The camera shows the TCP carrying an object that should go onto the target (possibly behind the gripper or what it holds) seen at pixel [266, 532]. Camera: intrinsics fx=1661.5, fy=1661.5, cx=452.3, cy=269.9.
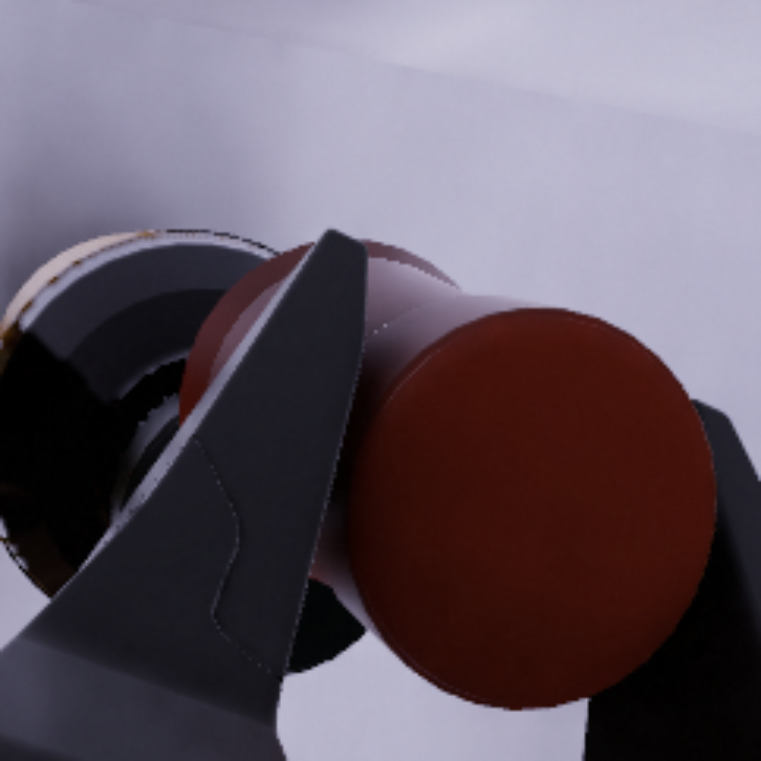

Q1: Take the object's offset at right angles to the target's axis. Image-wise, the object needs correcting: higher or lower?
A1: Lower
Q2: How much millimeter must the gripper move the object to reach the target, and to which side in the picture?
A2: 8.8 mm to the left
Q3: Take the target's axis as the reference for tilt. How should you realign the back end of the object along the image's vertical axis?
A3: Tilt it up
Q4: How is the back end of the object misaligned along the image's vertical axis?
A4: Tilted down
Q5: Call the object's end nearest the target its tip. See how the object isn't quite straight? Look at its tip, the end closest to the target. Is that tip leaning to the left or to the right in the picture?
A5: Left
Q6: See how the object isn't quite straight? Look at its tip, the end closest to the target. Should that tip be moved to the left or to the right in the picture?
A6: Right
